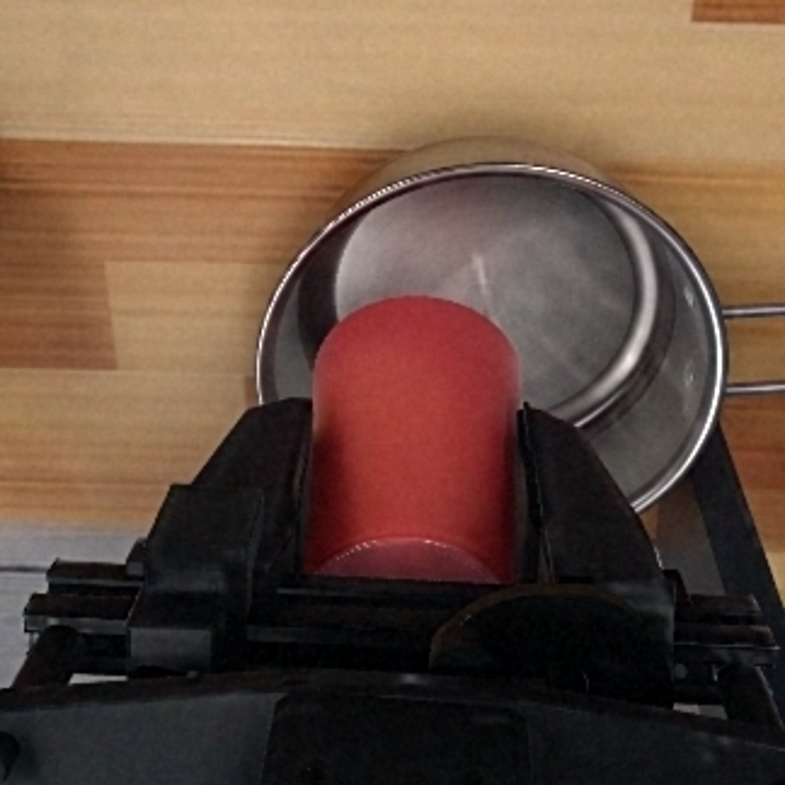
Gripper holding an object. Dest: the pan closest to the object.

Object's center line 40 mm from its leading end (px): (409, 543)
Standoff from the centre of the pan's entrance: 1.7 mm
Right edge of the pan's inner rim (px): (711, 371)
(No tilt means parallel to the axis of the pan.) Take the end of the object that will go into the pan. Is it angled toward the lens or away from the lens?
Toward the lens
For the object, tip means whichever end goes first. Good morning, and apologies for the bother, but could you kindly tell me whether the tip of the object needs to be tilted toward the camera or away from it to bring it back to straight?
Away
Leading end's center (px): (417, 380)
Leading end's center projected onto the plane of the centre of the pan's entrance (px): (417, 374)
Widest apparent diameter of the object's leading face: 208 px
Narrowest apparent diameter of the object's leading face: 161 px
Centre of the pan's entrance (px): (490, 375)
